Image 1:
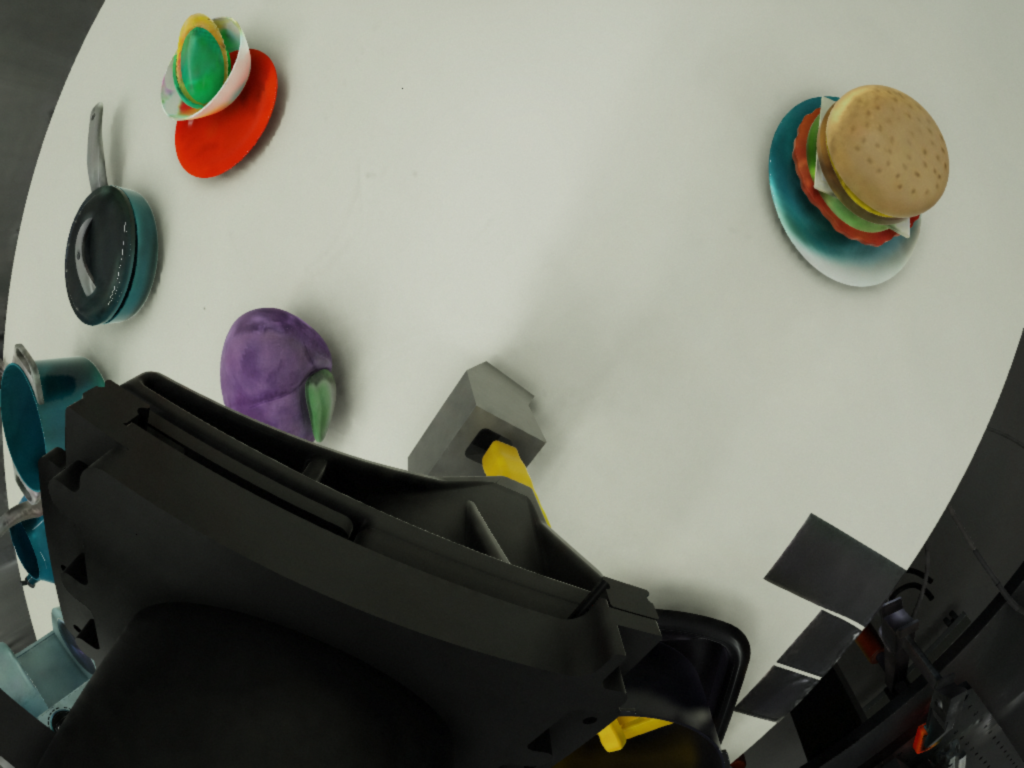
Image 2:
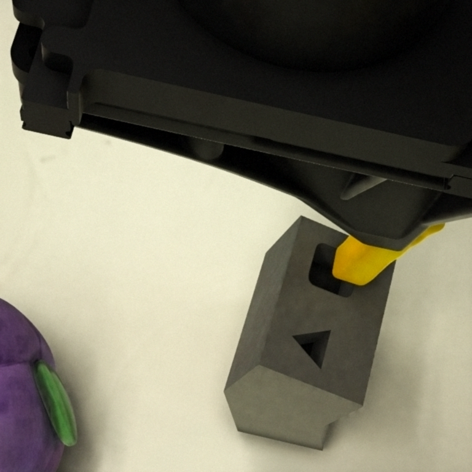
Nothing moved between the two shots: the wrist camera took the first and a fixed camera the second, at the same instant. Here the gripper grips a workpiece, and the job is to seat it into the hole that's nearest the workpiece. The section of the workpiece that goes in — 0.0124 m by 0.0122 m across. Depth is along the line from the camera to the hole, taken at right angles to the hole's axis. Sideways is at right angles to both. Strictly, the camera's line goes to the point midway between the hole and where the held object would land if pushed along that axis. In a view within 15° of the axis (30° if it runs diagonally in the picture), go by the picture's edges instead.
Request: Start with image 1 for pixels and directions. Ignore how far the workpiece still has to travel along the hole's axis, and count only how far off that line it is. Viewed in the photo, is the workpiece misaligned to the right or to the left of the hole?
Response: Right
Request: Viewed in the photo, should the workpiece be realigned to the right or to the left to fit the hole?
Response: Left
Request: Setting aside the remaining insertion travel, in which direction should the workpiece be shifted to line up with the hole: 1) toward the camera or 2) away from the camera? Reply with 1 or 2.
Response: 1
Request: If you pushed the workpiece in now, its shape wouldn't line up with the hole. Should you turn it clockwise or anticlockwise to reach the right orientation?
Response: Turn it clockwise.
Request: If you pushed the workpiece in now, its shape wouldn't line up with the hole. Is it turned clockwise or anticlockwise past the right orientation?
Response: It's turned anticlockwise past it.
